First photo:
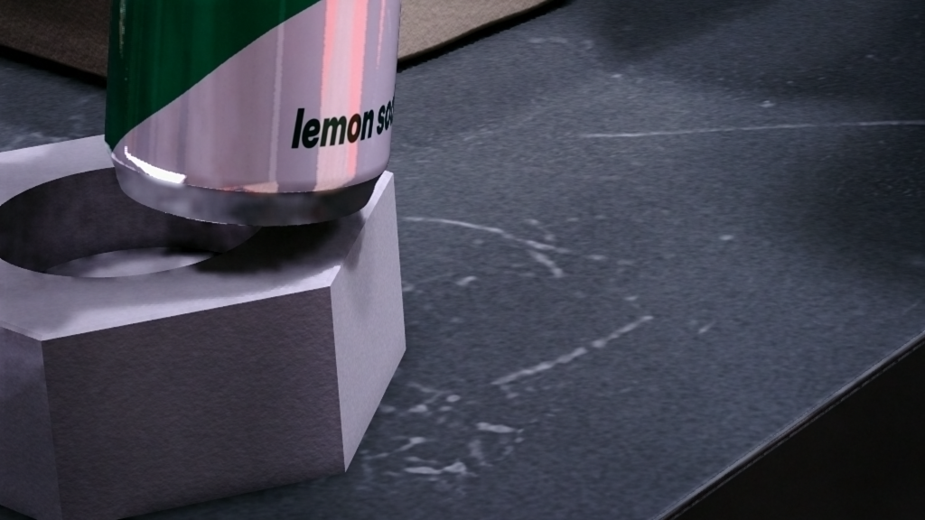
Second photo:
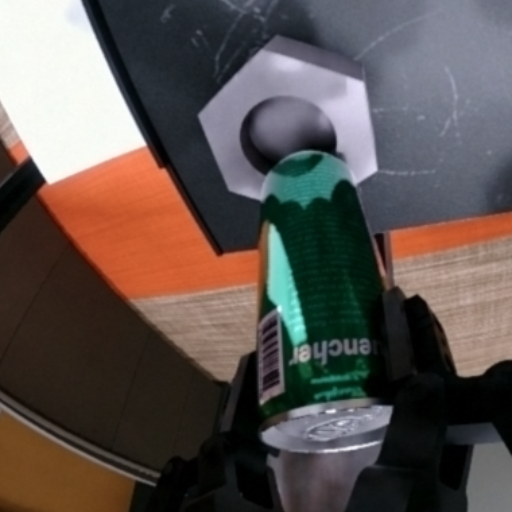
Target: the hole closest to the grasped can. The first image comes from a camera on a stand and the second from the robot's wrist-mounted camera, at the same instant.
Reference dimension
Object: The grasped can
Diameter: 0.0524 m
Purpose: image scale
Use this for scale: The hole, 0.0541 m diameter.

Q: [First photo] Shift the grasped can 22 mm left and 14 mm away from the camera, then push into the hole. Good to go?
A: Not yet. Tilt the grasped can's rear end 8° left and 6° towards the camera, pivoting on its leading end. Then make that move, and push it straight in.
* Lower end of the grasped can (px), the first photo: (244, 191)
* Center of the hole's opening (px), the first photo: (126, 218)
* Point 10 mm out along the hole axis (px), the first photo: (121, 169)
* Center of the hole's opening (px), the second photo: (287, 141)
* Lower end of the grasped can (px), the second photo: (309, 186)
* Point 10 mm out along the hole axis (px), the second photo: (284, 150)
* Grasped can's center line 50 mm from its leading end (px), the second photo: (317, 250)
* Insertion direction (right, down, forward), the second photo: [0.05, -0.64, 0.76]
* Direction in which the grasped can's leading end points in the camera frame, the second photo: [-0.13, -0.64, 0.76]
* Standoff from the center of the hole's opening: 9 mm
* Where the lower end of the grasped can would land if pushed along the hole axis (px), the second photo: (310, 177)
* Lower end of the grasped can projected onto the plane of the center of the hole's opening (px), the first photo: (248, 234)
